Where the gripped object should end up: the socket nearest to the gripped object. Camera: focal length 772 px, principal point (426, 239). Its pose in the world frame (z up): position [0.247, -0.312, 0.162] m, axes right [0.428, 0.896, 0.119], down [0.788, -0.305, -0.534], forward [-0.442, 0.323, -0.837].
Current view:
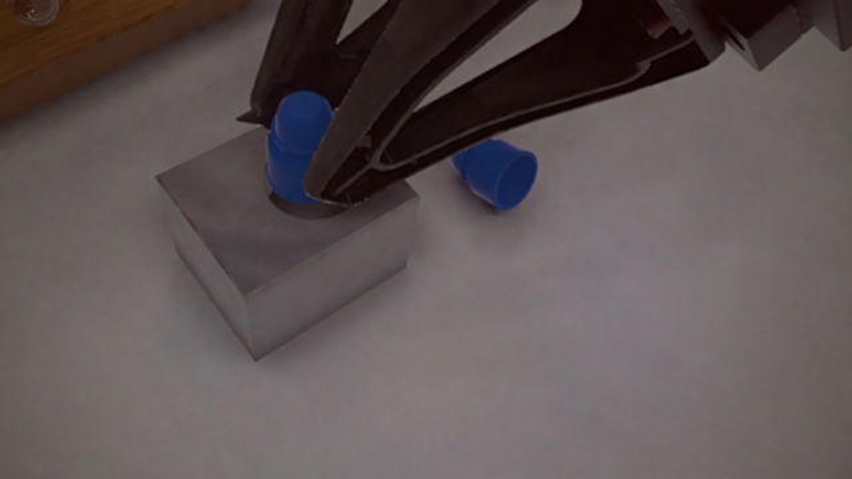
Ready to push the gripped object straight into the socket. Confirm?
Yes. It's lined up and straight, so push it straight in.
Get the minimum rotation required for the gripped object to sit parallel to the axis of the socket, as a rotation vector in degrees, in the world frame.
[-1, 0, 0]
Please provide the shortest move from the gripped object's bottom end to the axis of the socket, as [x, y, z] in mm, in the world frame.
[-0.9, 1.7, 0.0]
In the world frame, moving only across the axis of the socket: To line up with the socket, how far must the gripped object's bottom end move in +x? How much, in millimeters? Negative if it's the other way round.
-0.9
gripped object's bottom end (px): (307, 171)
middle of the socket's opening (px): (313, 177)
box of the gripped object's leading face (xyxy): [266, 140, 347, 204]
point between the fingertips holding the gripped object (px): (297, 155)
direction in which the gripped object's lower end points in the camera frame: [-0.10, 0.53, 0.84]
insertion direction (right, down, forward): [-0.12, 0.53, 0.84]
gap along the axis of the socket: 4.1 mm
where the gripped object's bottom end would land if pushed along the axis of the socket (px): (307, 183)
